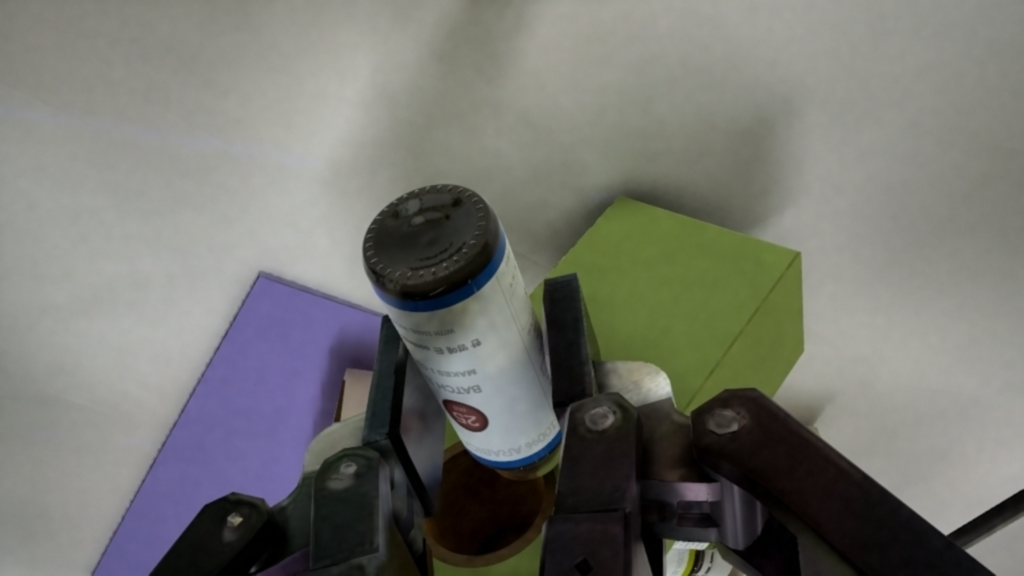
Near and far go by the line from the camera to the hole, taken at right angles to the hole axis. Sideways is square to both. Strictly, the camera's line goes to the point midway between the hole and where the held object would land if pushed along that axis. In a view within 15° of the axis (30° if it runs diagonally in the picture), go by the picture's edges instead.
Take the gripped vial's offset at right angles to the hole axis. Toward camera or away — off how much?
2 mm away from the camera.
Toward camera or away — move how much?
2 mm toward the camera.
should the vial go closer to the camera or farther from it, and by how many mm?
closer to the camera, 2 mm
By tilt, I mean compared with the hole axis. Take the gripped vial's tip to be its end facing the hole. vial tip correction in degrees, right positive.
-2
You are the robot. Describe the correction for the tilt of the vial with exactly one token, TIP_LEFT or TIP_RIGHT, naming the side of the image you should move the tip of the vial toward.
TIP_LEFT
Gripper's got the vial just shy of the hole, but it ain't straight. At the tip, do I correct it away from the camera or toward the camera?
Toward
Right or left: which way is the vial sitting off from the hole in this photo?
right
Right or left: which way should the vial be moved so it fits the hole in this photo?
left
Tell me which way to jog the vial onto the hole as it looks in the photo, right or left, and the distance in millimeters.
Left, 14 millimeters
